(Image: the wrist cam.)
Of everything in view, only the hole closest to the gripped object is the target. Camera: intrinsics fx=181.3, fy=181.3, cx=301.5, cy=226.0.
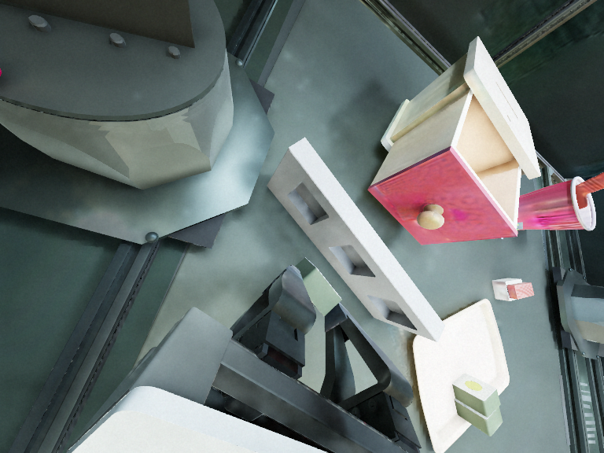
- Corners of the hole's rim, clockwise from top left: [328, 247], [351, 244], [376, 277], [349, 274]
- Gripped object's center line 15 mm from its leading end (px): [309, 287]
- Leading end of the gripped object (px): [322, 276]
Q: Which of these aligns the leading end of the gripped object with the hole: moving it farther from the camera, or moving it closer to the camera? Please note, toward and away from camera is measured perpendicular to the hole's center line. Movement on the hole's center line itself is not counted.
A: Farther
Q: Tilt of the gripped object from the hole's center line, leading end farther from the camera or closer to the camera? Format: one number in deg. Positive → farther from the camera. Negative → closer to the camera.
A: -14
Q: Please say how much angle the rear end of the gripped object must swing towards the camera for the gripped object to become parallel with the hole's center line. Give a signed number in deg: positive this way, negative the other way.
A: +14
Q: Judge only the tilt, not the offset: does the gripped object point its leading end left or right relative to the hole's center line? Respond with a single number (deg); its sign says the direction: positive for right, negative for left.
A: +8
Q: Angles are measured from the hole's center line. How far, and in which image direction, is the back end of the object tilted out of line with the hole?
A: 8° to the left
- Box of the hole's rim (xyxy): [328, 244, 376, 277]
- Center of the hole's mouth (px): [350, 261]
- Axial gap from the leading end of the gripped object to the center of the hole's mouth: 35 mm
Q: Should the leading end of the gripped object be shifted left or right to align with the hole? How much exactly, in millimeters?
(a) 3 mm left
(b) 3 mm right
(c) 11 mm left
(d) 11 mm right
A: d
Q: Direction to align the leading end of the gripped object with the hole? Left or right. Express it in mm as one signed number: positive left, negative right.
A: -11
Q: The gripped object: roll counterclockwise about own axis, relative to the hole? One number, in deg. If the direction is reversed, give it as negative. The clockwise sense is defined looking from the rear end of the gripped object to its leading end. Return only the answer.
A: -5
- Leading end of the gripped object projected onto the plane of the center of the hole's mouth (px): [344, 251]
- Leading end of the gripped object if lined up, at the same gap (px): [329, 286]
